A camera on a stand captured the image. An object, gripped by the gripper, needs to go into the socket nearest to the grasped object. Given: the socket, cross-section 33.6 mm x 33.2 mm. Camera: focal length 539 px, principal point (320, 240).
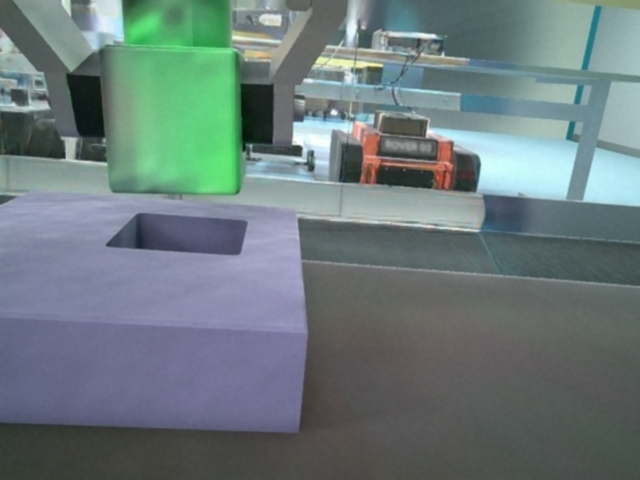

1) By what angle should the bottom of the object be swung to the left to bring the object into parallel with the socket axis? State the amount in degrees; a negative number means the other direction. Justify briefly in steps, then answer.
Bottom at (184, 183)
30 mm back along its center line: (180, 68)
If it were straight, that would be at (186, 69)
The difference has a component of 6.6 px to the left
At about 4.01 px/mm, that's 6.6 / 4.01 = 1.6 mm
Its top leans asin(1.6 / 30) = 3° that way, so its bottom points to the right
Answer: 3
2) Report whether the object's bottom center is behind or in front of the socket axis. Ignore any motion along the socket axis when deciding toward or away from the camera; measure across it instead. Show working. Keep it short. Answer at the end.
Bottom at (184, 183), socket at (184, 232)
Gap along the axis ≈ 12.8 mm
Pushed straight in, it lands at (184, 228)
Its miss has a component of 3.6 px away from the viewer
Scale that way ≈ 1.04 px/mm
Offset = 3.6 / 1.04 = 3.5 mm
Answer: Behind
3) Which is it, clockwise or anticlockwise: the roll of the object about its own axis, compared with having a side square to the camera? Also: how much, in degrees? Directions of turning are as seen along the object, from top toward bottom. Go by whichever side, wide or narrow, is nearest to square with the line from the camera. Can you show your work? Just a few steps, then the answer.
Across its bottom, its midline runs from (124, 182) to (243, 184)
Square to the camera, that would run from (123, 184) to (243, 182)
So it's rolled about 9° clockwise
Answer: 9 degrees clockwise
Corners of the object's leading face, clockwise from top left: (107, 194), (139, 172), (246, 174), (240, 196)
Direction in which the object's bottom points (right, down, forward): [-0.03, 0.96, 0.28]
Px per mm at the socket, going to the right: 3.7
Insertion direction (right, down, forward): [-0.09, 0.95, 0.29]
